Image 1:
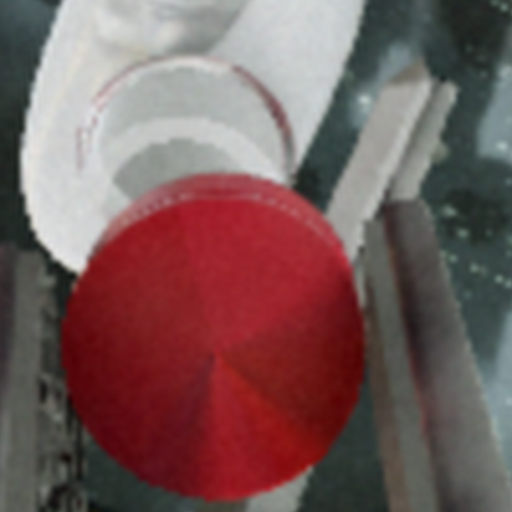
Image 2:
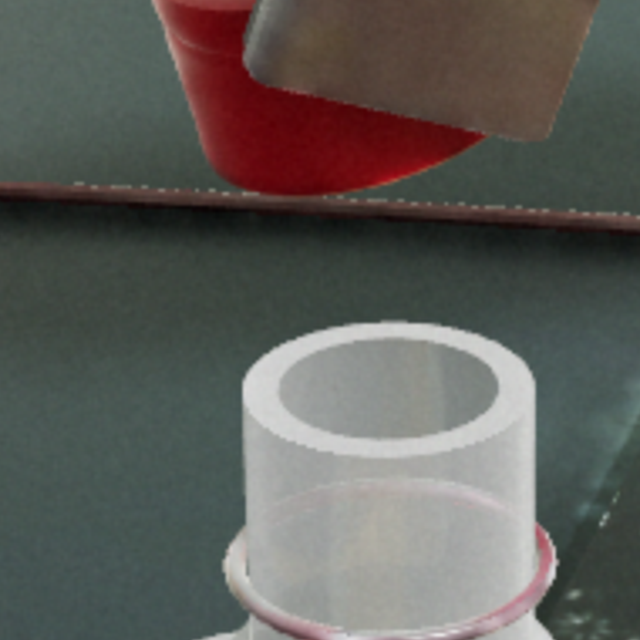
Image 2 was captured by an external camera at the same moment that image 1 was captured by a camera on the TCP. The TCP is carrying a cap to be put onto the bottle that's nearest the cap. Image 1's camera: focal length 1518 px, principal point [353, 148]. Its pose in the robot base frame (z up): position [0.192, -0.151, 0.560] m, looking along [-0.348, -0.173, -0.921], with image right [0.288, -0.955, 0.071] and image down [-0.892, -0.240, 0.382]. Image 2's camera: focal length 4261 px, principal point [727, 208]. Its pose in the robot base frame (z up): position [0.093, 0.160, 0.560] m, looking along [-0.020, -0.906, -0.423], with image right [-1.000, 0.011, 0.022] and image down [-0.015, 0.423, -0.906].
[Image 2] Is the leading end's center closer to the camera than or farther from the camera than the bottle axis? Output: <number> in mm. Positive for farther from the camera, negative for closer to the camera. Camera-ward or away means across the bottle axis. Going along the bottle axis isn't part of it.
5

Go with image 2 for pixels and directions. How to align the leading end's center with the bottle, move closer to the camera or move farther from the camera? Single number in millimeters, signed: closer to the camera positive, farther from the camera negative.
5

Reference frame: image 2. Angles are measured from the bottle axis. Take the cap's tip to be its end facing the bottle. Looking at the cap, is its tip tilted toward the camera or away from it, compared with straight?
away

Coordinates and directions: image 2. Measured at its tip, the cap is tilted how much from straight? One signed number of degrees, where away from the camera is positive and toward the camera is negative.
+4°

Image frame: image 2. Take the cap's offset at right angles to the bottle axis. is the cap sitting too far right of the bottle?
no

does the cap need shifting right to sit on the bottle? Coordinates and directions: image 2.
yes
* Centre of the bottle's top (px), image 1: [182, 211]
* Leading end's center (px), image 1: [220, 312]
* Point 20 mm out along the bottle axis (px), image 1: [176, 288]
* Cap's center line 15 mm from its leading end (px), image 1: [216, 345]
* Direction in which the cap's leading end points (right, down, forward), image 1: [-0.06, -0.11, 0.99]
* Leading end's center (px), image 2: [377, 99]
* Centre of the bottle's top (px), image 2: [388, 387]
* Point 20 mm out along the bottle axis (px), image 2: [386, 175]
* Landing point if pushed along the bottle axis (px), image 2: [381, 362]
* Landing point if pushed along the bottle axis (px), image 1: [222, 214]

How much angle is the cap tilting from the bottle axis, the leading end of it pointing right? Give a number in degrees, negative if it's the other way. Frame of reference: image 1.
2

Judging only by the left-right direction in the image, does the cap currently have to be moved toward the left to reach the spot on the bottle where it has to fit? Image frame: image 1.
Yes

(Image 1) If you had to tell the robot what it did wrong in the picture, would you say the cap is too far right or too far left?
I'd say it's too far right.
